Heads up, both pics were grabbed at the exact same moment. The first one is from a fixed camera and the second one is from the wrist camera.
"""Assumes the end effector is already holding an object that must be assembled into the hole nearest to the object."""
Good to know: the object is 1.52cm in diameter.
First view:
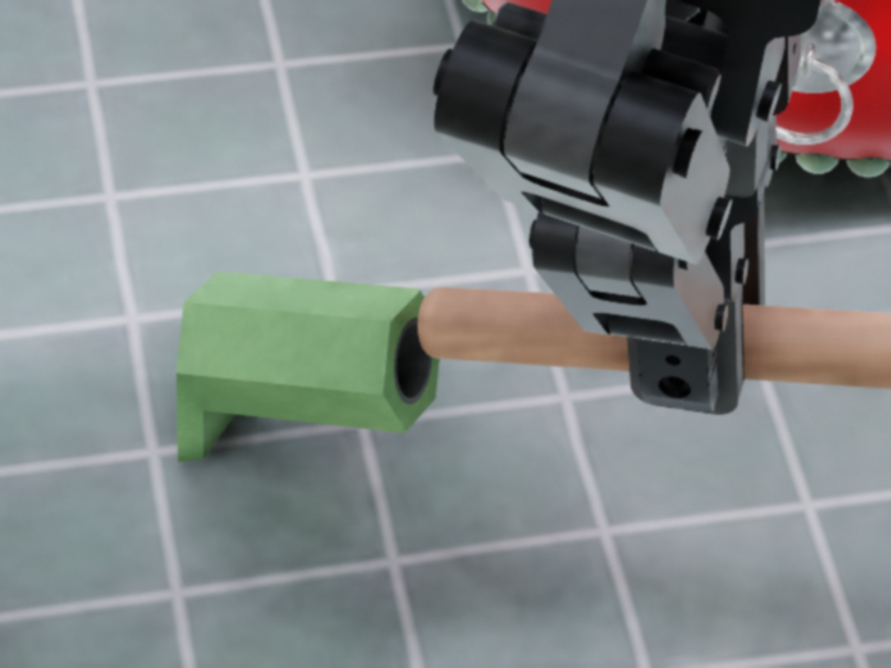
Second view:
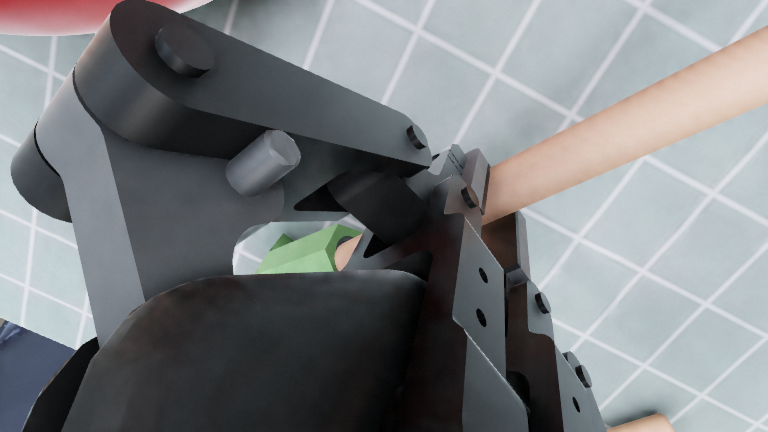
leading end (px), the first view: (425, 321)
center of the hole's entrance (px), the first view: (413, 360)
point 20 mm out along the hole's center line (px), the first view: (498, 369)
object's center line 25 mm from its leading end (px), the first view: (538, 328)
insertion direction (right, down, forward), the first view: [-0.90, -0.08, 0.42]
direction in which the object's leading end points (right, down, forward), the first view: [-0.94, -0.06, 0.33]
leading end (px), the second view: (345, 263)
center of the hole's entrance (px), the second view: (351, 256)
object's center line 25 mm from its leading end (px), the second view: (391, 241)
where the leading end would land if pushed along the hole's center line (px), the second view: (337, 266)
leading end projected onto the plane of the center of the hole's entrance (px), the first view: (406, 320)
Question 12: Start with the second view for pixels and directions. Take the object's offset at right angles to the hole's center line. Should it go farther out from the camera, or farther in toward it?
Farther out from the camera, 10 mm.
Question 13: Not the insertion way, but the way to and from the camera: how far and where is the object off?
10 mm too close to the camera
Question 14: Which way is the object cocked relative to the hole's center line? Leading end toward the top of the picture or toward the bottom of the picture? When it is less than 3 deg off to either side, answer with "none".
down
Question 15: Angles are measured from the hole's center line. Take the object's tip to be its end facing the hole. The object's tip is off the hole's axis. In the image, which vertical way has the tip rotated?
Down
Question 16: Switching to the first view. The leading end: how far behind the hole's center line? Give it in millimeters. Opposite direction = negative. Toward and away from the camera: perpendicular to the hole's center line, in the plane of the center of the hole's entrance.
-6
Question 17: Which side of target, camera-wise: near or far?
Near.
